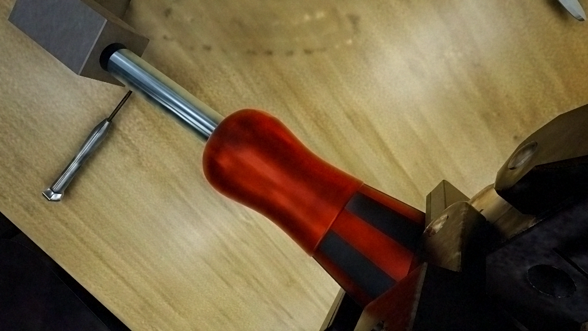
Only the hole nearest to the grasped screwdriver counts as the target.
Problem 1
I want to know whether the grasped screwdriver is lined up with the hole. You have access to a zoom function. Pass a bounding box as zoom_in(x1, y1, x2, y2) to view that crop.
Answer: zoom_in(60, 10, 210, 160)
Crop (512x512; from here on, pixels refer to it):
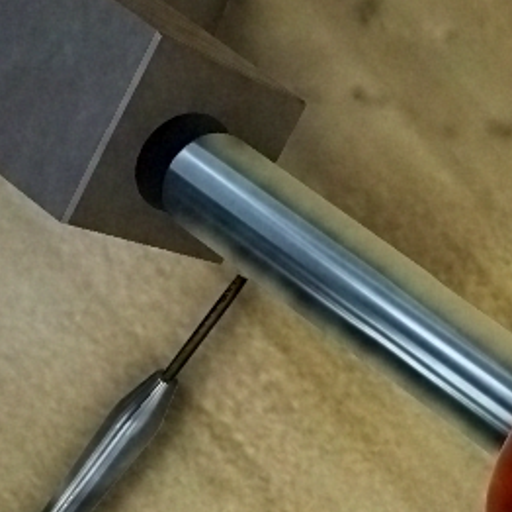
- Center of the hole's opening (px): [185, 163]
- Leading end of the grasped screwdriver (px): [206, 180]
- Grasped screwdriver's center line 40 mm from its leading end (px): [494, 387]
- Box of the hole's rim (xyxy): [135, 113, 233, 212]
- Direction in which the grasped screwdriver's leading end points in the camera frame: [-0.80, -0.56, 0.23]
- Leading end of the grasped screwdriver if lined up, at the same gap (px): [220, 189]
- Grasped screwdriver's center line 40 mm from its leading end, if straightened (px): [492, 394]
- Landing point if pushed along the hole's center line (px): [172, 154]
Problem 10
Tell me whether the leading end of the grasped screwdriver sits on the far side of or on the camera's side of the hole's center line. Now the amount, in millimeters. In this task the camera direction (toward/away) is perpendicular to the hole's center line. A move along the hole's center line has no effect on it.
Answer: Camera's side, 2.2 mm
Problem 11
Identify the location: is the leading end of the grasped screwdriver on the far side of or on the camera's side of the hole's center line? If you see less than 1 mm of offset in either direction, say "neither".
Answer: Camera's side
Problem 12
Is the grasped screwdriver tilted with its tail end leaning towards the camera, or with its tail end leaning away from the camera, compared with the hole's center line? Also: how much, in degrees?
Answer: Towards, 1°
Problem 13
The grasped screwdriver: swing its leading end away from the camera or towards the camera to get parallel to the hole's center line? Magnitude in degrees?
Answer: Towards, 1°
